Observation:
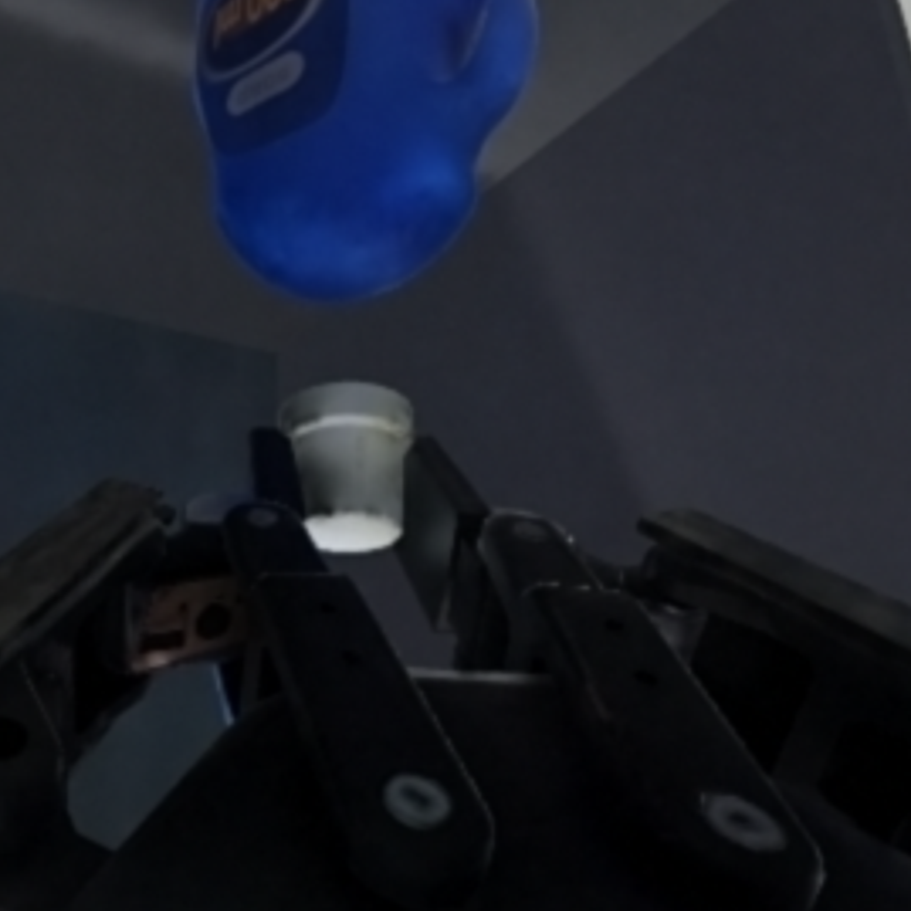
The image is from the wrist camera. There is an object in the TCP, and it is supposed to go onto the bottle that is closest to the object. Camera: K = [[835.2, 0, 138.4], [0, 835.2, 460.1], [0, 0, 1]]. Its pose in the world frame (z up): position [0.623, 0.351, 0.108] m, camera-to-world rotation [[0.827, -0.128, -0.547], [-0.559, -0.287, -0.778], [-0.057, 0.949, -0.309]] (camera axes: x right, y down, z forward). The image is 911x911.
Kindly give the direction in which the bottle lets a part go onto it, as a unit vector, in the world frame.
[0.00, 0.00, -1.00]

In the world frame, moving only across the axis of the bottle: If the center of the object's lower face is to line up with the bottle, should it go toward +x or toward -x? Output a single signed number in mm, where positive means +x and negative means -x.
2.0

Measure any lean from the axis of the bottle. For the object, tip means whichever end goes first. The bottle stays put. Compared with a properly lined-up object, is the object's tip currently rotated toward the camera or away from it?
The tip is rotated 7° away from the camera.

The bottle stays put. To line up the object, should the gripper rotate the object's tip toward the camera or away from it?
Rotate the tip 7° toward the camera.

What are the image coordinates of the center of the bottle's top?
[352, 286]

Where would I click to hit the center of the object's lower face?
[343, 414]

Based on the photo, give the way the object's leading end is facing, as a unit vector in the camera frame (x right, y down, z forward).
[0.08, -0.90, 0.43]

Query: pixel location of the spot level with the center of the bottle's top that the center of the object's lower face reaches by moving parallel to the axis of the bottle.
[341, 286]

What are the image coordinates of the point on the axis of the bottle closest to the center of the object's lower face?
[355, 414]
